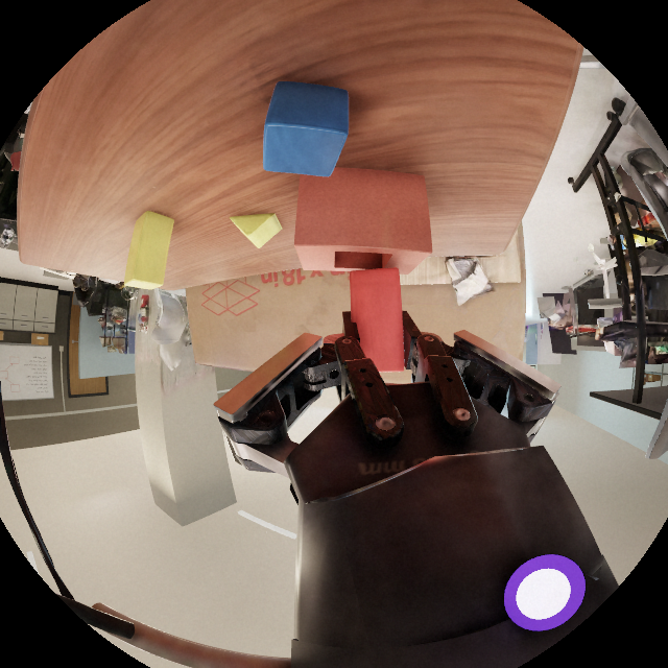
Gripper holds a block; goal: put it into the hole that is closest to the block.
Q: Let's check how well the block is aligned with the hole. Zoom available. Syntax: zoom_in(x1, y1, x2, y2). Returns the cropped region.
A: zoom_in(290, 210, 450, 370)
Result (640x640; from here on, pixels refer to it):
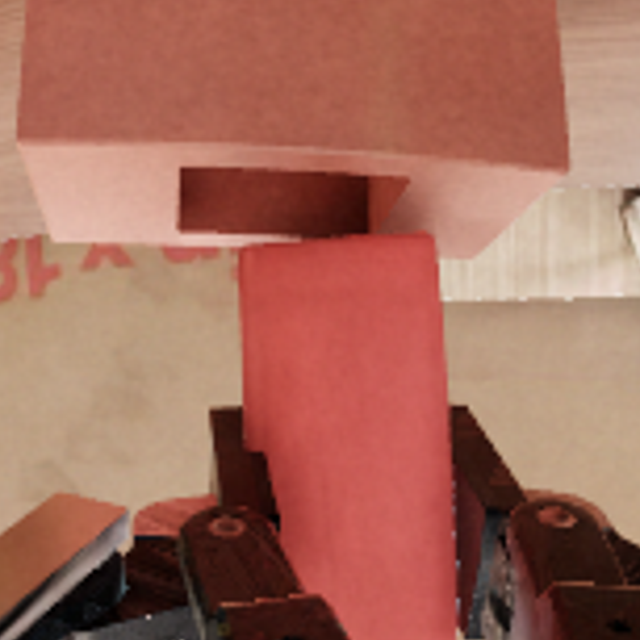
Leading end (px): [341, 259]
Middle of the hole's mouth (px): [284, 206]
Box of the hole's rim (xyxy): [176, 165, 413, 241]
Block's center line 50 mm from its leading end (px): [356, 578]
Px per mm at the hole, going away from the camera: 2.1
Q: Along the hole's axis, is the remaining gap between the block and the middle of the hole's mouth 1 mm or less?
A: No
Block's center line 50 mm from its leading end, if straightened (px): [337, 578]
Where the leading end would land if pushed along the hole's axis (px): [341, 224]
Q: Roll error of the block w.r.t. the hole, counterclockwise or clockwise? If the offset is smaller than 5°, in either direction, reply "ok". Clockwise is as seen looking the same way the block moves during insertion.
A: Counterclockwise
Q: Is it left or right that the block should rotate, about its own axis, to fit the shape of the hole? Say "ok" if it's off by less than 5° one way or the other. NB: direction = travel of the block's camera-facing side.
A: Right
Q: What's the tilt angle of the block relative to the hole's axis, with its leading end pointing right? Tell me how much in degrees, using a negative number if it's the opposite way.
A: -3
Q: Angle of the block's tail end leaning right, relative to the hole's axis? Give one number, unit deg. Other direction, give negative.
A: 3
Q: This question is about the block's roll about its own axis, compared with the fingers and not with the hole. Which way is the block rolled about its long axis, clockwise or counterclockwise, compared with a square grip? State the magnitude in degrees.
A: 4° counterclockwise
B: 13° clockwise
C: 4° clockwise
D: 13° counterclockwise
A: D
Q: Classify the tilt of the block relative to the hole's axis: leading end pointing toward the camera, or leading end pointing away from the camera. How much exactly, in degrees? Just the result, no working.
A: 0°
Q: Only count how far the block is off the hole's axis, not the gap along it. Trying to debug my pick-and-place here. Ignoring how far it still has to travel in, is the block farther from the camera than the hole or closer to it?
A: Farther
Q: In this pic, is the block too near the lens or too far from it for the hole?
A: Too far
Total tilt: 3°
